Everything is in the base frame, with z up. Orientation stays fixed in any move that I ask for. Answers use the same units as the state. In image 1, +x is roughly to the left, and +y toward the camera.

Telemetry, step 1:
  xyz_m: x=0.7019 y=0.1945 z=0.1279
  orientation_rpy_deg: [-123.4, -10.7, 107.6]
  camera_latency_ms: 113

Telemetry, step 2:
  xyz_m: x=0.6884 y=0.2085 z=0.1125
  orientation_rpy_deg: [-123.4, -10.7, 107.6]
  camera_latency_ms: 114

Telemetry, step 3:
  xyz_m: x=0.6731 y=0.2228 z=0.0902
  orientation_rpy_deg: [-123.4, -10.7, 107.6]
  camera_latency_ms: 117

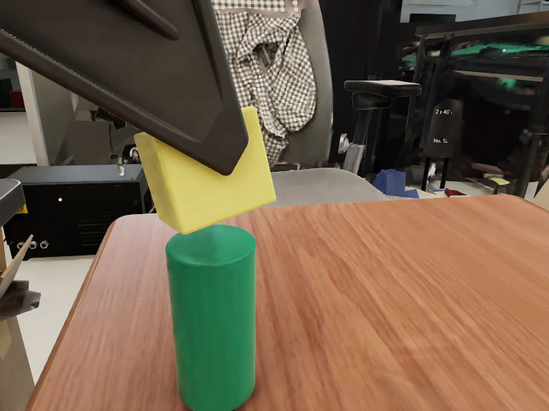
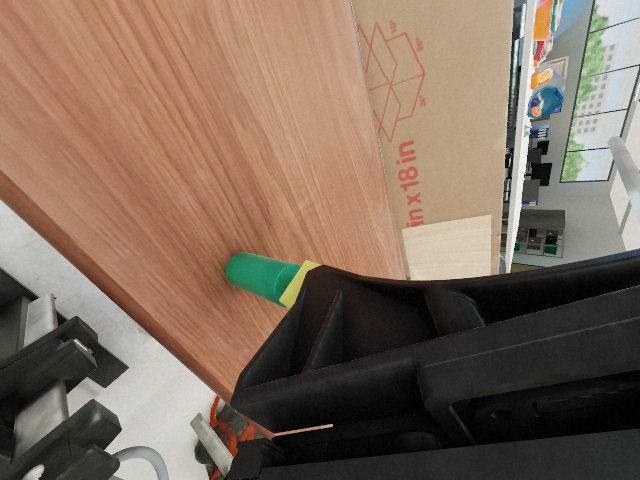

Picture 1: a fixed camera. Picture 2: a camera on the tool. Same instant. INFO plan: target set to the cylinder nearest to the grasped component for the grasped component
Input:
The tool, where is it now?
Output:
x=0.6731 y=0.2228 z=0.0902
